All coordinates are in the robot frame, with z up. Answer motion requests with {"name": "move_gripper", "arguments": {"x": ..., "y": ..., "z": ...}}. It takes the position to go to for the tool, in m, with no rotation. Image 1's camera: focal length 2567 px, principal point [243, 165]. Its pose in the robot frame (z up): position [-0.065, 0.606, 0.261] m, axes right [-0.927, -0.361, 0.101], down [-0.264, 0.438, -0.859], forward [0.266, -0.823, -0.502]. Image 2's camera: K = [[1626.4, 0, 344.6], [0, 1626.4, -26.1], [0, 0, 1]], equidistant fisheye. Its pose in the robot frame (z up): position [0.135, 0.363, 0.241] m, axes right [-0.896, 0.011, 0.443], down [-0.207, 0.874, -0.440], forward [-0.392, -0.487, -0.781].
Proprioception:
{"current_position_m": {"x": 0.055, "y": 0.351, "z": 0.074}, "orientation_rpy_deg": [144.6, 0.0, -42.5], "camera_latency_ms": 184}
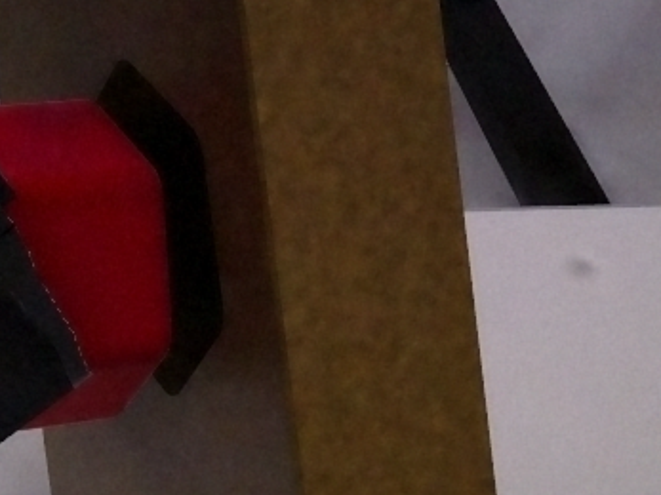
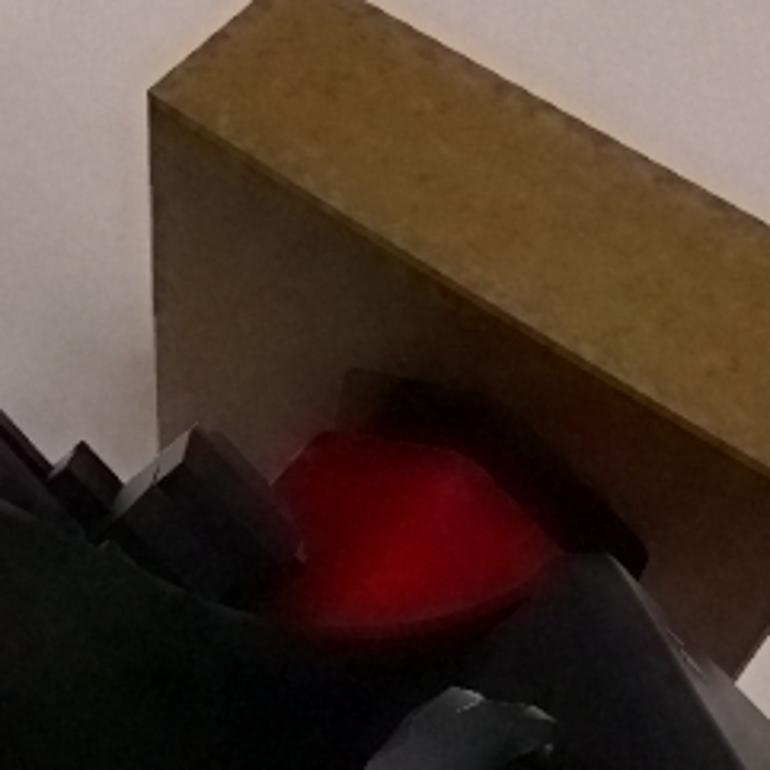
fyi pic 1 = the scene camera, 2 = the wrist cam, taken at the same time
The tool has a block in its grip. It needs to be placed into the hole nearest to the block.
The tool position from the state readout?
{"x": 0.055, "y": 0.351, "z": 0.074}
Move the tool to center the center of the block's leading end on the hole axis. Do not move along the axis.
{"name": "move_gripper", "arguments": {"x": 0.056, "y": 0.350, "z": 0.077}}
